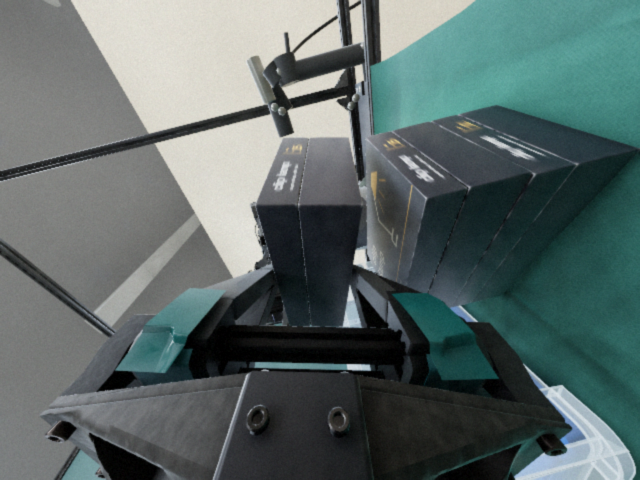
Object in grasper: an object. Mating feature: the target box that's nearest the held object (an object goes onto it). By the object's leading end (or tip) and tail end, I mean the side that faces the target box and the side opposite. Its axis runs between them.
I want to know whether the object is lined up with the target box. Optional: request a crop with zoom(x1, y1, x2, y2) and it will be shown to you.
zoom(210, 80, 570, 440)
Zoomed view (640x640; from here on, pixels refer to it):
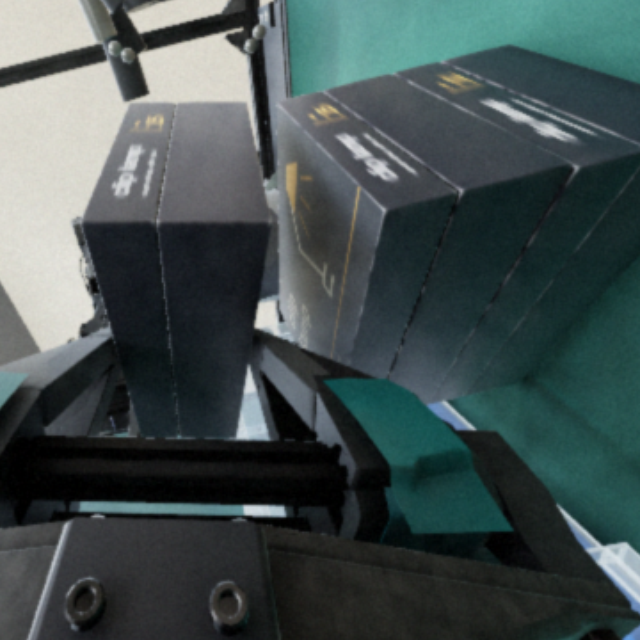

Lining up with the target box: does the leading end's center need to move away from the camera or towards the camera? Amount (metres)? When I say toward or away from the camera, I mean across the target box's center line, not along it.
Unclear from this view: probably between 0.0090 m towards and 0.0040 m away. I'd look again from closer, or from another side.

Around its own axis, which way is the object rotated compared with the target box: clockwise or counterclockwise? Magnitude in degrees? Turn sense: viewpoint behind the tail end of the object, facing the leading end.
0 degrees

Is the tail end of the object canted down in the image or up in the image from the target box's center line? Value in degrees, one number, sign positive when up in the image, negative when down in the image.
+14

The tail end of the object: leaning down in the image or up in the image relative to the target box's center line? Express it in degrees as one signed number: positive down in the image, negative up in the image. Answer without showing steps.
-14

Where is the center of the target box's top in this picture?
x=307, y=282

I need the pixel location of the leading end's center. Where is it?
x=241, y=288

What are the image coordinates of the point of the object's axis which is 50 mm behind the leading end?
x=138, y=287

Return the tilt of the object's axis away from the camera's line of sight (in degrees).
84 degrees

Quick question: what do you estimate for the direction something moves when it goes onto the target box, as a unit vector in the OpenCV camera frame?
[0.97, -0.24, -0.01]

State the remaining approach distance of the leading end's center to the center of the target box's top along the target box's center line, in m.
0.0322 m

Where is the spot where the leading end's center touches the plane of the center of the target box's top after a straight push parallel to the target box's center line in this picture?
x=305, y=272

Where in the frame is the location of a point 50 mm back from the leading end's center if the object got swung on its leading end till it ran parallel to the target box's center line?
x=141, y=312
